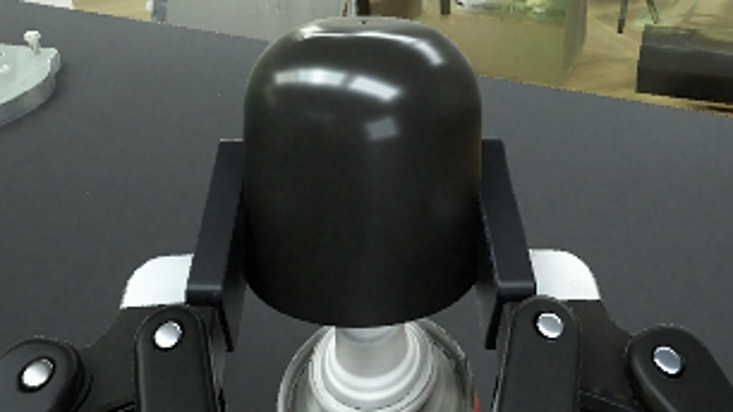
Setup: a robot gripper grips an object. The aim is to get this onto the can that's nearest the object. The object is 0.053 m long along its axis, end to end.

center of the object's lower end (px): (363, 255)
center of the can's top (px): (368, 316)
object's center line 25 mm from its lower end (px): (363, 147)
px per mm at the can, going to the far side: 3.3
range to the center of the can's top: 17.5 cm
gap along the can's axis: 22.4 mm
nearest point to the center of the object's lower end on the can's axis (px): (360, 240)
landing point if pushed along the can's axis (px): (371, 331)
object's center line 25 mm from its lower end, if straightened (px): (353, 159)
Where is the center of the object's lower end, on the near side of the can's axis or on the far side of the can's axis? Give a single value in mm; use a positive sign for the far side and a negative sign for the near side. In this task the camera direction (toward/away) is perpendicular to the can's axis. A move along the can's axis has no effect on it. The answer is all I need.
-4.7
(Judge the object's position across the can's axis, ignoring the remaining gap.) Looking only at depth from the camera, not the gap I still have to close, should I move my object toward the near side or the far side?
Toward the far side.
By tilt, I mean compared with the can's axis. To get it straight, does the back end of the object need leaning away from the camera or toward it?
Toward the camera
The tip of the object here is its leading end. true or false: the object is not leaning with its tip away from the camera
true
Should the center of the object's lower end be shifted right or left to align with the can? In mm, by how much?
0.3 mm left
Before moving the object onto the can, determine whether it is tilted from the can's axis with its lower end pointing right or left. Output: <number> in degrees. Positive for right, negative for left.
-5.8
